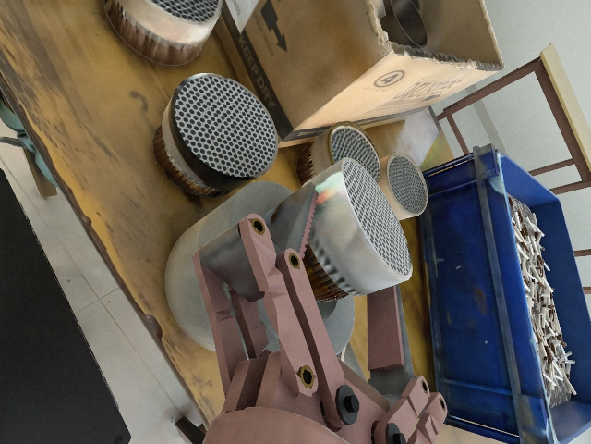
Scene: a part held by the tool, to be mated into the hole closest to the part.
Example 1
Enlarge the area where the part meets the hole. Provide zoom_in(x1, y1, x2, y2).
zoom_in(210, 130, 440, 360)
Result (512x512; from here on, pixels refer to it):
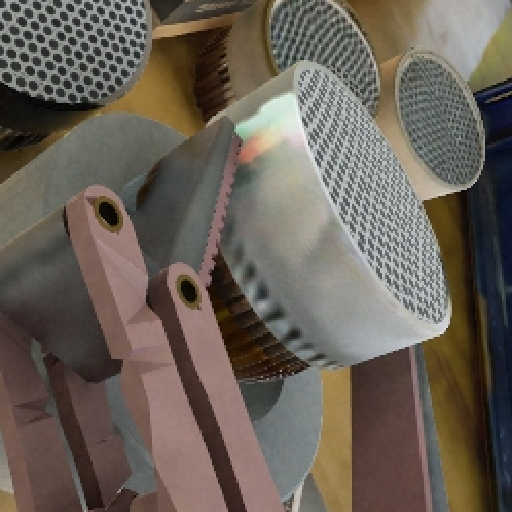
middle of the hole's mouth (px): [208, 289]
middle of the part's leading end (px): [216, 266]
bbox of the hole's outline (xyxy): [110, 172, 286, 424]
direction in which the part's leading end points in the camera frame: [-0.76, 0.43, 0.50]
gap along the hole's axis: 2.5 mm
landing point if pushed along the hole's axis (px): [210, 269]
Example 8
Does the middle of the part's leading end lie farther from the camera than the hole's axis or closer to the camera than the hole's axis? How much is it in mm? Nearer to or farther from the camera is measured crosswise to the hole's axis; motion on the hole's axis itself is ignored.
farther, 6.6 mm
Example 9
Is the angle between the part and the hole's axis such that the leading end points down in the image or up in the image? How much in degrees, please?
up, 1 deg
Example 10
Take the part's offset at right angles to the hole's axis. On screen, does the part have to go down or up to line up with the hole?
Down
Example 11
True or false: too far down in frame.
False
